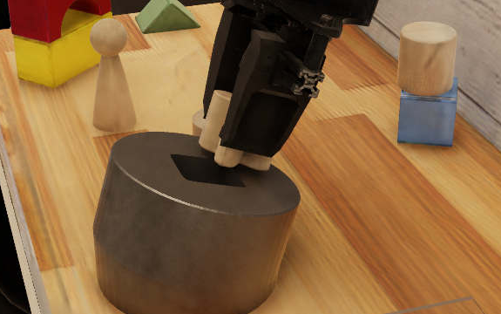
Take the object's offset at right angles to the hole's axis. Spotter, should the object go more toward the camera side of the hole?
Yes
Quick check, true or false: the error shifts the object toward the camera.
False
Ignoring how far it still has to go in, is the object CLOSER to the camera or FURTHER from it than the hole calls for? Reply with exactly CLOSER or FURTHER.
FURTHER
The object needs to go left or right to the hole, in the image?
Left
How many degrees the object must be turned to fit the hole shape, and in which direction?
8° clockwise
